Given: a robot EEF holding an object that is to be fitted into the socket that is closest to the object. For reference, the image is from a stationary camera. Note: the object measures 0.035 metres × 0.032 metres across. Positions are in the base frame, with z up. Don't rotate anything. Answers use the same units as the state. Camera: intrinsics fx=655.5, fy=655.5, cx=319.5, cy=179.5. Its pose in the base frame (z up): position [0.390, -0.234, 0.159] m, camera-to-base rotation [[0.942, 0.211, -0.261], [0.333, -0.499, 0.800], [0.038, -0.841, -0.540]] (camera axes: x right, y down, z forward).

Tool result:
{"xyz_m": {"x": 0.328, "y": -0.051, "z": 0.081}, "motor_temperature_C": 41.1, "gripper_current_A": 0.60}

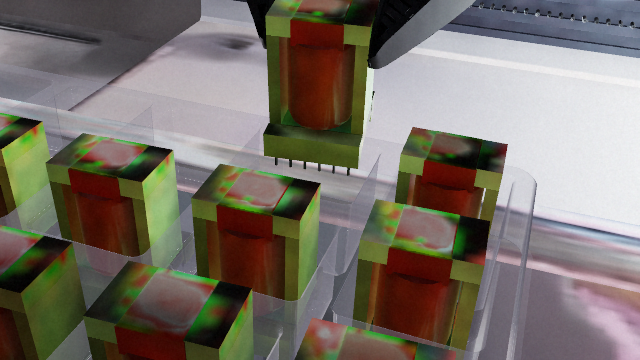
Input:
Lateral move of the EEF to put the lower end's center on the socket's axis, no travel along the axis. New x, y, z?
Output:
{"x": 0.327, "y": -0.056, "z": 0.081}
